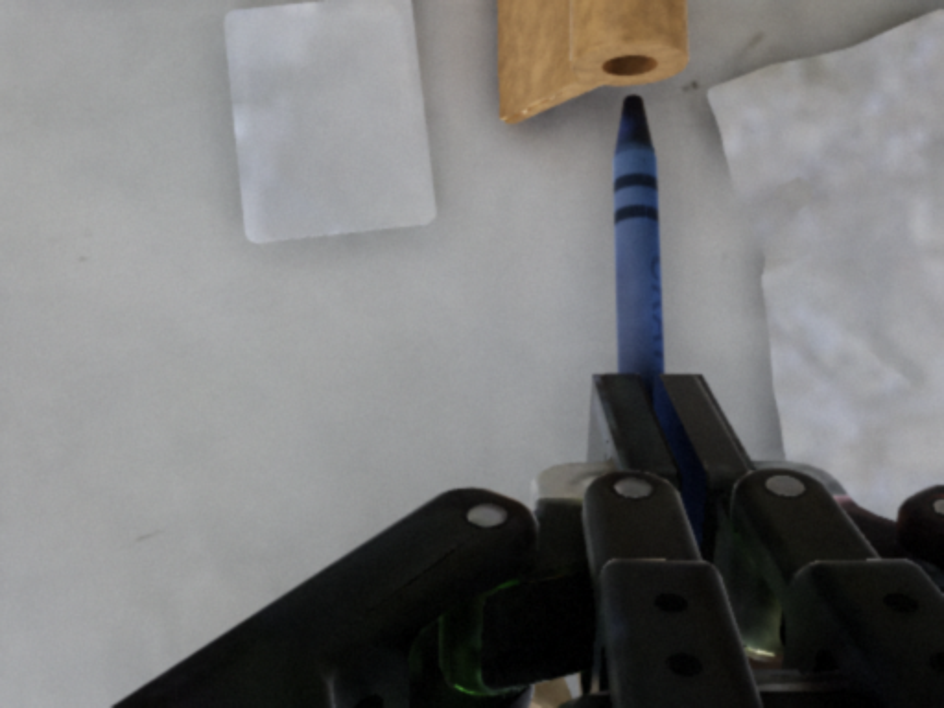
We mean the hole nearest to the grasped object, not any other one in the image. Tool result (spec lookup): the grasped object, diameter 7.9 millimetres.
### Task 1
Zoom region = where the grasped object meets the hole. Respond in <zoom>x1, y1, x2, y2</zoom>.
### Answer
<zoom>510, 0, 810, 300</zoom>
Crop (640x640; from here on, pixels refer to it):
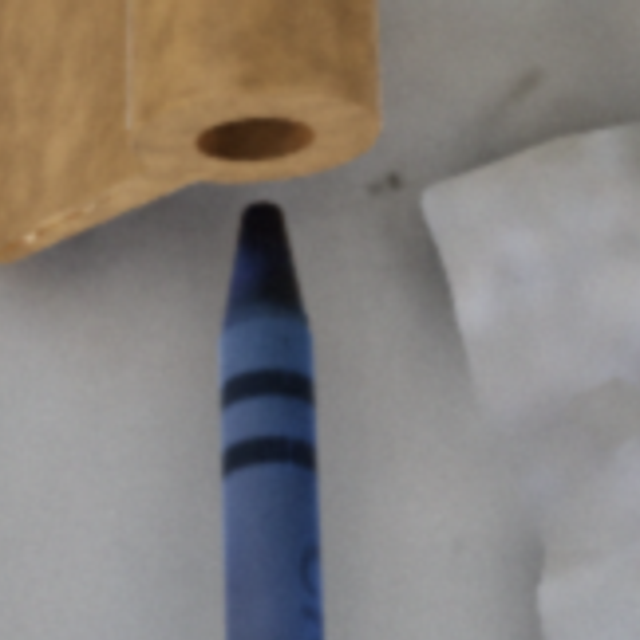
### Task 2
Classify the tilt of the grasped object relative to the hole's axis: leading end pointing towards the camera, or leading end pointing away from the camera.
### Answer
away
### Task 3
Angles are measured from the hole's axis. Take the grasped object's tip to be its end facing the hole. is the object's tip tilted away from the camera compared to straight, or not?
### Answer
yes
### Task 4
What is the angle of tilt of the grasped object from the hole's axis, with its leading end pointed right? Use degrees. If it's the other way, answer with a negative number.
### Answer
0
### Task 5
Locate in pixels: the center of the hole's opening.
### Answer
[254, 140]
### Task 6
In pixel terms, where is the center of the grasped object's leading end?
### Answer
[261, 209]
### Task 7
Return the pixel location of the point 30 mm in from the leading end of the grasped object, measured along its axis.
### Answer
[271, 533]
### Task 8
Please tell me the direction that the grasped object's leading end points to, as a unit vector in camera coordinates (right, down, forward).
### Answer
[0.02, -0.96, 0.29]
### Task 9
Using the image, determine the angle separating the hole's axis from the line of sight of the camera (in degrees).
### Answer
70°
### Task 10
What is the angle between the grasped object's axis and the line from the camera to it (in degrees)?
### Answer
60°
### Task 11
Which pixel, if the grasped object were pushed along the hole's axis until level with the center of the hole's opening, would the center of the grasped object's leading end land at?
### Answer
[259, 138]
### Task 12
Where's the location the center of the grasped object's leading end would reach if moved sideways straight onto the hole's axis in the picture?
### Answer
[256, 210]
